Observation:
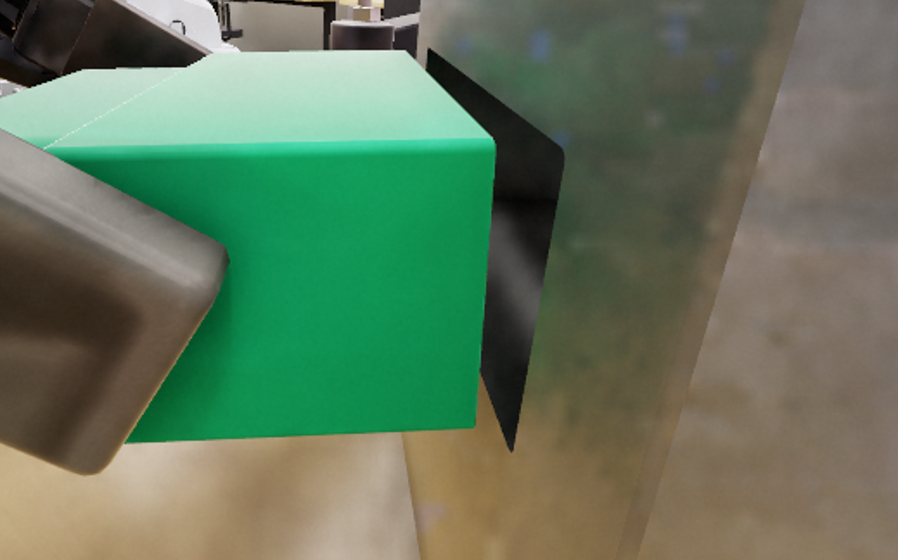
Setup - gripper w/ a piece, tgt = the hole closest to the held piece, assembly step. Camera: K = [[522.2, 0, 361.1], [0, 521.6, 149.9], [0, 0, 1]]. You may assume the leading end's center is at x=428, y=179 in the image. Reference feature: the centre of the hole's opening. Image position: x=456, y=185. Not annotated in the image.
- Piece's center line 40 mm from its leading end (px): x=157, y=186
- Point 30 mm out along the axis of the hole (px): x=254, y=181
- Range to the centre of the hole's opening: 8.0 cm
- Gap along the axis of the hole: 4 mm
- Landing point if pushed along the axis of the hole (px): x=456, y=180
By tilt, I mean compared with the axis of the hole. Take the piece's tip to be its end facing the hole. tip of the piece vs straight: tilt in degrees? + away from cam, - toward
-1.7°
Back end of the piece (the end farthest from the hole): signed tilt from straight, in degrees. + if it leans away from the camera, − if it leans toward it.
1.7°
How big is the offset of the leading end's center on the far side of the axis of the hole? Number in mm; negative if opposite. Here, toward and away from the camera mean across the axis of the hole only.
0
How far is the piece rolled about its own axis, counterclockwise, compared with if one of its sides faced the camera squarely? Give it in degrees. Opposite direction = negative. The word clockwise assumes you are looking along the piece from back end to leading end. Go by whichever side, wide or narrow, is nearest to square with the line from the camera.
-21.3
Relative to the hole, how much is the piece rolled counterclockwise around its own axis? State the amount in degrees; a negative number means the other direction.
0.9
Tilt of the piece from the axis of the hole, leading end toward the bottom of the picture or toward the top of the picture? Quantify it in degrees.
Up, 2.5 degrees
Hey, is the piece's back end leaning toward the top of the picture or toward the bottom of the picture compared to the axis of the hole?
Down
